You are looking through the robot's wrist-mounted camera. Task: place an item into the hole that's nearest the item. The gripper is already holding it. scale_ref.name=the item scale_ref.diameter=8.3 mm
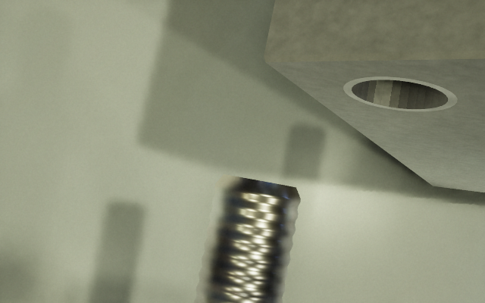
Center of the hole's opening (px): [398, 95]
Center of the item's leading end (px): [259, 180]
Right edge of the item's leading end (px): [302, 188]
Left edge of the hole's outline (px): [351, 88]
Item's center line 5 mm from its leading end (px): [250, 232]
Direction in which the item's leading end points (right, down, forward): [0.18, -0.98, 0.06]
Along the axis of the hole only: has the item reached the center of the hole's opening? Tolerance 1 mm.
No
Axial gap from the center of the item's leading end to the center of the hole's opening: 12.2 mm
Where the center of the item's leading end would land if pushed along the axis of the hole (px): [283, 60]
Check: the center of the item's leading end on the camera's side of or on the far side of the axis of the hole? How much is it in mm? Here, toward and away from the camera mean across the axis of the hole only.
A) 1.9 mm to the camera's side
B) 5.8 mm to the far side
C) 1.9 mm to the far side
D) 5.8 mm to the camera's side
D
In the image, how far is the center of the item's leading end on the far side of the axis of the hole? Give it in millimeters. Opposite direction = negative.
-5.8
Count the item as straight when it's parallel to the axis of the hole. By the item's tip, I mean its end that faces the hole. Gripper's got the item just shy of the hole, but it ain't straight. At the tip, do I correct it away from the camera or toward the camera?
Away
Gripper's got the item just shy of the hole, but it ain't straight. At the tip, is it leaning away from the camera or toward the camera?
Toward
